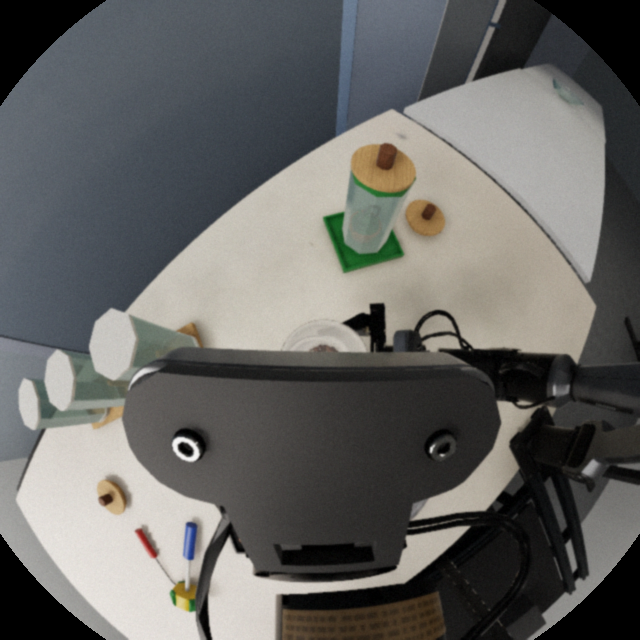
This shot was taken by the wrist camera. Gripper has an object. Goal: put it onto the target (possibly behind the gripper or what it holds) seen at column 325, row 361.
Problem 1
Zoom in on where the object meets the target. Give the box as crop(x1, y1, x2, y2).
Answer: crop(260, 310, 380, 430)
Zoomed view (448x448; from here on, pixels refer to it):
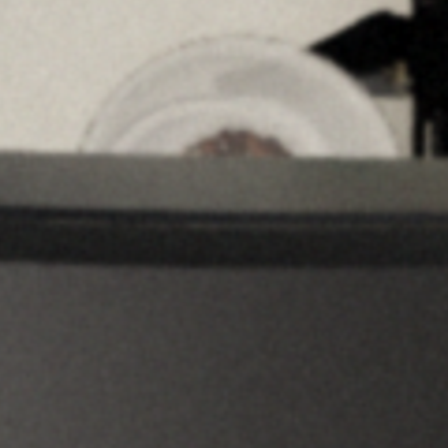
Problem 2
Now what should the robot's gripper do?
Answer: Swing the object's top 4° left and 9° up in the image, pivoting on its lower end. Move the object 8.2 mm right and 4.6 mm up in the image. Then push it straight on.
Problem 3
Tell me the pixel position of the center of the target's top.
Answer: [245, 191]
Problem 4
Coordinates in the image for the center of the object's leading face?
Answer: [205, 211]
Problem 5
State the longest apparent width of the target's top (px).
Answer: 193
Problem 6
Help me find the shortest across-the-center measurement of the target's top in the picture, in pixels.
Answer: 188
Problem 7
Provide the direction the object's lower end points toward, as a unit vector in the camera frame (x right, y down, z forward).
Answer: [-0.06, 0.06, 1.00]
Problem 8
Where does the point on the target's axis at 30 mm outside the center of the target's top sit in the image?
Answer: [248, 183]
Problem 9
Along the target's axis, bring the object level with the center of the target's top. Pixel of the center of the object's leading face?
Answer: [206, 213]
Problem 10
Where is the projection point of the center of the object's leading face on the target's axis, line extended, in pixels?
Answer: [246, 188]
